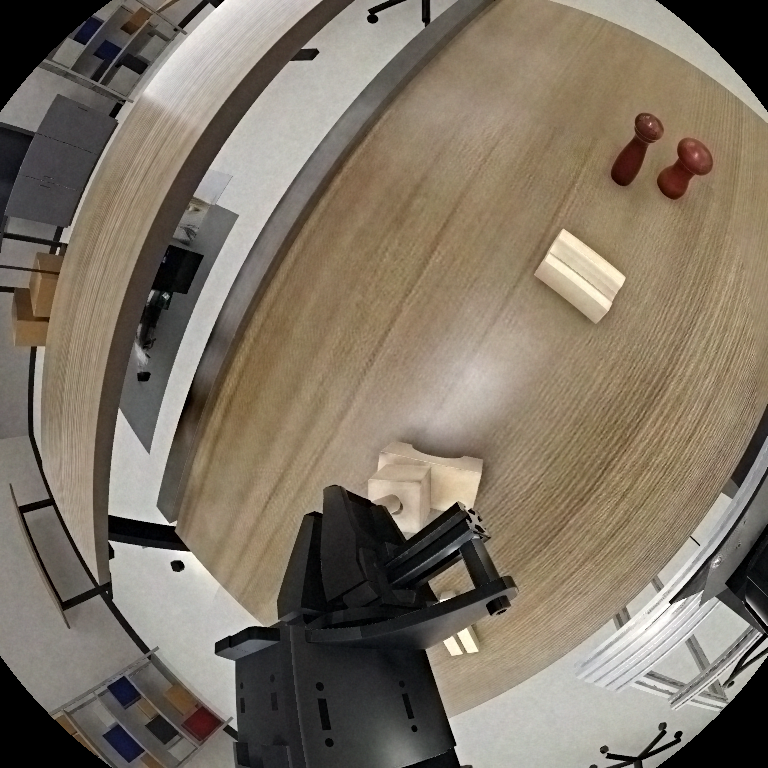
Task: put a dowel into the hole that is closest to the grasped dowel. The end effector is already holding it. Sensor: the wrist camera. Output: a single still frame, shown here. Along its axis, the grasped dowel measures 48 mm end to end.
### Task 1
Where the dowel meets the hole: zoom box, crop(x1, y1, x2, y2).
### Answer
crop(350, 450, 450, 550)
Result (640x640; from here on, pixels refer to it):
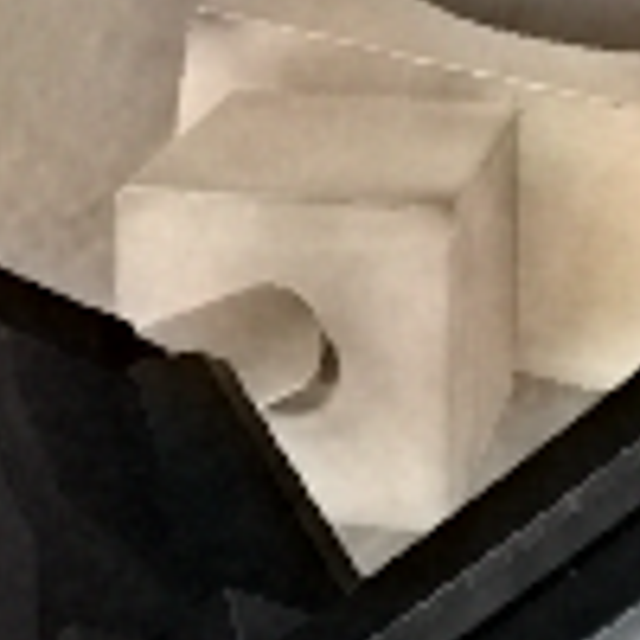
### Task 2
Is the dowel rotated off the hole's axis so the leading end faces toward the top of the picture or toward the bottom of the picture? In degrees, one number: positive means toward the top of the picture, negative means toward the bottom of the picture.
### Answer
-10.5
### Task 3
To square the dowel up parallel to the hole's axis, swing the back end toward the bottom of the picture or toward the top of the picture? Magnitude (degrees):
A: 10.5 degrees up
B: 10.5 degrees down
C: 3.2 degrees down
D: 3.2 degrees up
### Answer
B
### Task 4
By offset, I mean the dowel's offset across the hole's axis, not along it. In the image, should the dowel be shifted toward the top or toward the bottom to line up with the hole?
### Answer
Toward the bottom
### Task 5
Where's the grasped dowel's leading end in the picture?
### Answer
[272, 338]
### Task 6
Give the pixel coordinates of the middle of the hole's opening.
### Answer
[282, 365]
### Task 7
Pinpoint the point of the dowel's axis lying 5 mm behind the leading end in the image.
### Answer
[244, 350]
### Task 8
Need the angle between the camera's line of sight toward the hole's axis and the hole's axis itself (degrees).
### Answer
29.7
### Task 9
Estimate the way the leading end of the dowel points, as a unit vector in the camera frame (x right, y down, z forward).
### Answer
[0.45, 0.14, 0.88]
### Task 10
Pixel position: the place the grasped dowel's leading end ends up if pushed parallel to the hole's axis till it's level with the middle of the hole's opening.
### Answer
[292, 312]
